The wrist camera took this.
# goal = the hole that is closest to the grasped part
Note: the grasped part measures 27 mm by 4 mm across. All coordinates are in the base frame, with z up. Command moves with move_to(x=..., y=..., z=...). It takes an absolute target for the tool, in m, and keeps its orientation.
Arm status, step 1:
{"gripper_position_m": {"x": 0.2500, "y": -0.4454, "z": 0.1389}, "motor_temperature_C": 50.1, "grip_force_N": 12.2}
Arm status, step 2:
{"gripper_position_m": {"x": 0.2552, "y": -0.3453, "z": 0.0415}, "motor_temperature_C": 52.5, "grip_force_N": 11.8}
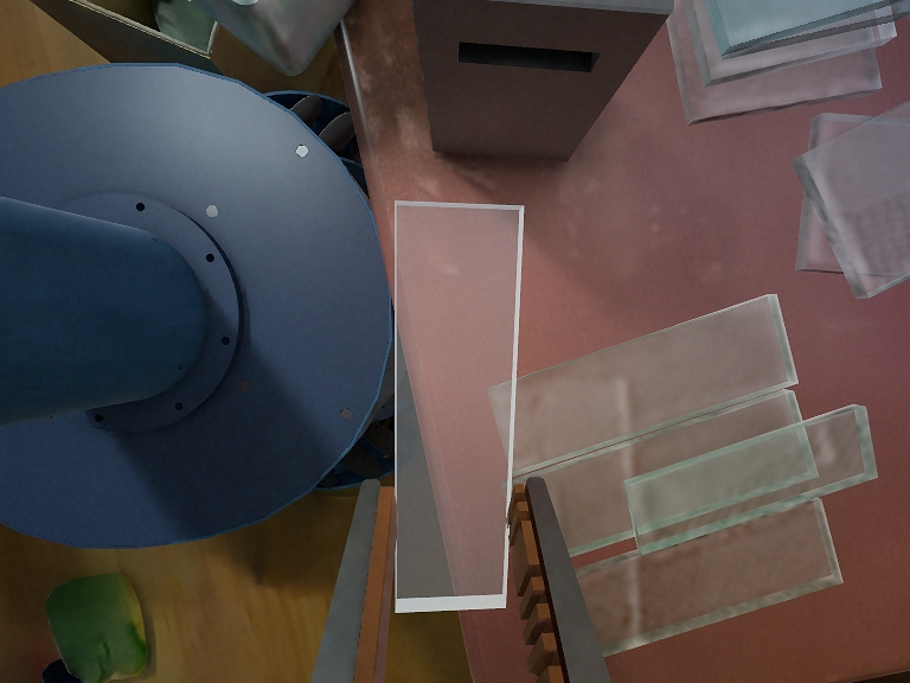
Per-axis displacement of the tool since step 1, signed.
{"x": 0.0052, "y": 0.1001, "z": -0.0974}
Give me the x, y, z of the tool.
{"x": 0.2552, "y": -0.3453, "z": 0.0415}
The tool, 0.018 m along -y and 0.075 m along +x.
move_to(x=0.3302, y=-0.3633, z=0.0415)
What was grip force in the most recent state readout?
11.8 N
